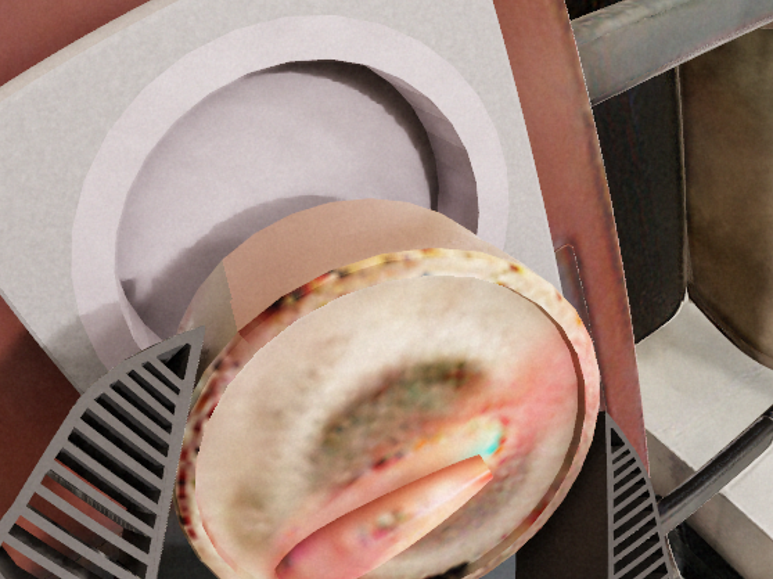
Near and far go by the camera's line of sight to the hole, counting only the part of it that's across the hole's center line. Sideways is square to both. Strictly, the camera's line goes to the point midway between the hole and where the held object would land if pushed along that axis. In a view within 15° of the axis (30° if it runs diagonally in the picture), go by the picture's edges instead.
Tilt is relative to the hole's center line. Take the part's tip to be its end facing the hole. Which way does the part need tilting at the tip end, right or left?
Left
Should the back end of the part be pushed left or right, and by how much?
Right, 3°
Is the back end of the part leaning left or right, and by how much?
Left, 3°
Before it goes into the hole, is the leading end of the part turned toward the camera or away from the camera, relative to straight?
away
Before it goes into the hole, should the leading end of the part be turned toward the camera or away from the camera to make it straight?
toward
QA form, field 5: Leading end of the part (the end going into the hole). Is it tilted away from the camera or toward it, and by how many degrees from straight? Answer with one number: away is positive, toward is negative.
8°
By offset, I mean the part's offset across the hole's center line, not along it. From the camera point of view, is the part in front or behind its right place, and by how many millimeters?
Behind, 24.0 mm
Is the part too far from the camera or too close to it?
Too far from the camera, by 24.0 mm.
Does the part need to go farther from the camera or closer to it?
Closer to the camera, by 24.0 mm.
